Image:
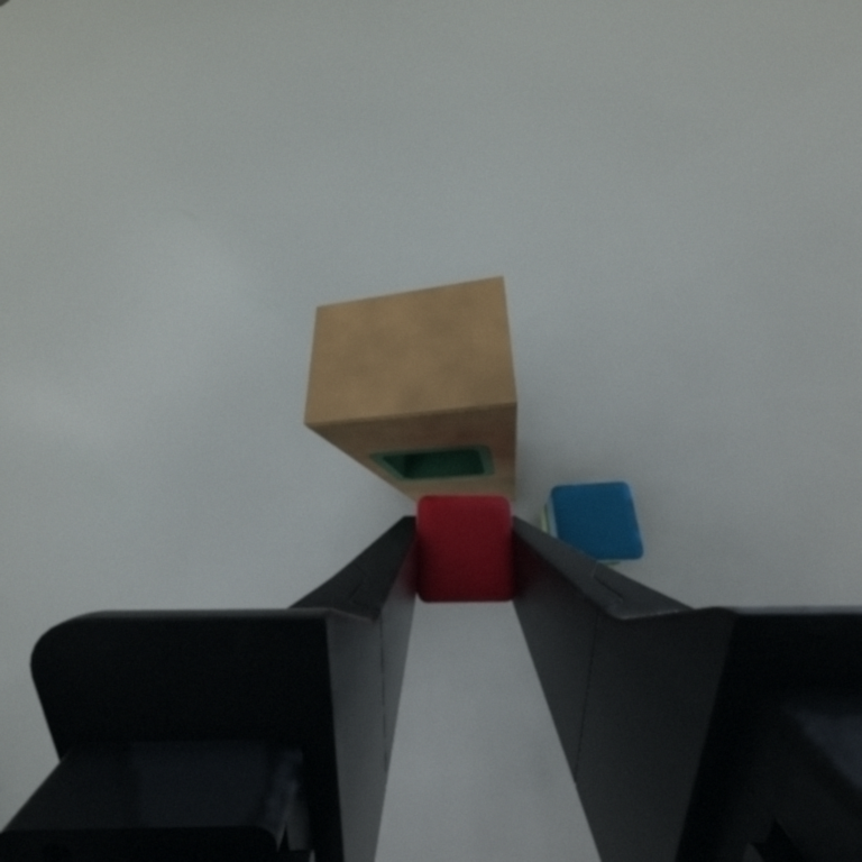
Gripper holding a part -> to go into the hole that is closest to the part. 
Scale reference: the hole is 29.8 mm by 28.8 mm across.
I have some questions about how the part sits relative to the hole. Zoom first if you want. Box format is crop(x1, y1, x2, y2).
crop(350, 360, 640, 650)
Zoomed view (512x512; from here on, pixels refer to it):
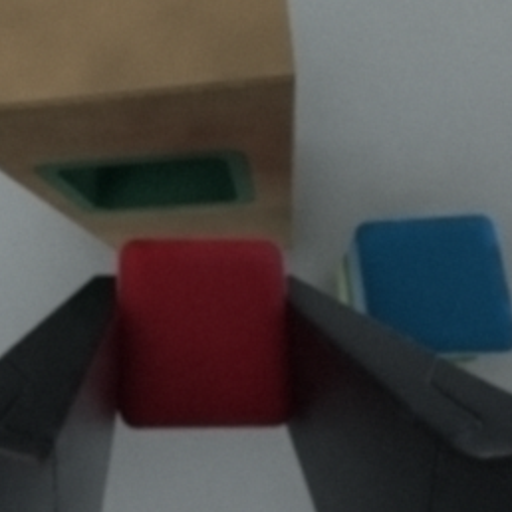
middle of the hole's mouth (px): [153, 186]
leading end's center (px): [192, 245]
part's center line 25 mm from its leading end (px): [196, 407]
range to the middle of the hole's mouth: 12.0 cm
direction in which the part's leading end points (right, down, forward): [0.00, -0.96, 0.27]
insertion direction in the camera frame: [-0.02, -0.93, 0.36]
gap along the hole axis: 11.9 mm
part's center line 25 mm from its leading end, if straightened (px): [199, 408]
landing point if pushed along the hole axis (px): [189, 176]
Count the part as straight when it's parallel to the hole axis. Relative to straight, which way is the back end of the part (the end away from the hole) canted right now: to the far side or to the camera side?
Far side
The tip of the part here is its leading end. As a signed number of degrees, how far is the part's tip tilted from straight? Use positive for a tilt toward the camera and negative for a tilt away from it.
+5°
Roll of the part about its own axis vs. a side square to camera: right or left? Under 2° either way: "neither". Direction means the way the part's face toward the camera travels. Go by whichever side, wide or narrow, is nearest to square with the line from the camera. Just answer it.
right
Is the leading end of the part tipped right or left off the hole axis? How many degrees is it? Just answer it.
right, 1°
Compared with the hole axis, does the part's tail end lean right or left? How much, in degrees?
left, 1°
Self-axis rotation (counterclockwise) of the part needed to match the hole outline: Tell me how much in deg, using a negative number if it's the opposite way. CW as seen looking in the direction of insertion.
+16
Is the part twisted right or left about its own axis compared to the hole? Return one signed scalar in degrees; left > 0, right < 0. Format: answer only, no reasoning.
-16
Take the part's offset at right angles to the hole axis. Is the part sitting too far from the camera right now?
No
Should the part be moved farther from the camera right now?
Yes
